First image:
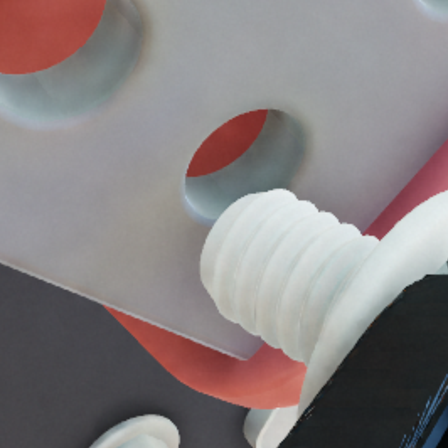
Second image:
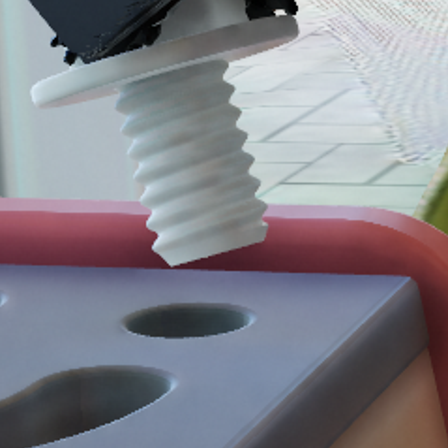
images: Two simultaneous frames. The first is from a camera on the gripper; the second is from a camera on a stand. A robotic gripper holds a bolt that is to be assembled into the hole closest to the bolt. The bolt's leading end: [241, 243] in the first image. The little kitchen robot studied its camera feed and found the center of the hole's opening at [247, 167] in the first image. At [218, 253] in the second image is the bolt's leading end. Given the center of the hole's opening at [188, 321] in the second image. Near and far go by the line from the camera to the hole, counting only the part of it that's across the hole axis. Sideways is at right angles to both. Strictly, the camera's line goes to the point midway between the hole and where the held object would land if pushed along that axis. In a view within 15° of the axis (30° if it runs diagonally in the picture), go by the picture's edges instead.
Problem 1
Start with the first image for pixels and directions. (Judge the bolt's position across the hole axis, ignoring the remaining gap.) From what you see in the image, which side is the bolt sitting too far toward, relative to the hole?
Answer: The left
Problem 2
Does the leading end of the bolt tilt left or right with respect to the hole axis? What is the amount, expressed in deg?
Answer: left, 17°
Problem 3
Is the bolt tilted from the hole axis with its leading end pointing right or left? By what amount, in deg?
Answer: left, 17°
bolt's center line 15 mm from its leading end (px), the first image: [346, 304]
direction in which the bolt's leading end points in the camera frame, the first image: [-0.79, -0.38, 0.48]
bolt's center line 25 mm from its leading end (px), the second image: [164, 57]
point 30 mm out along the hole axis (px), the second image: [173, 85]
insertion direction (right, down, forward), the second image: [0.06, 0.98, 0.21]
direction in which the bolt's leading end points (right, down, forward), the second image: [0.26, 0.96, -0.03]
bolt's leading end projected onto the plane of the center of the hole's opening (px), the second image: [222, 328]
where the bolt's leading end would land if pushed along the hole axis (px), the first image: [201, 194]
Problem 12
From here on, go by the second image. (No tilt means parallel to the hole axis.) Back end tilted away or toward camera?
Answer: away
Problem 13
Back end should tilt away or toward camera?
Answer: toward
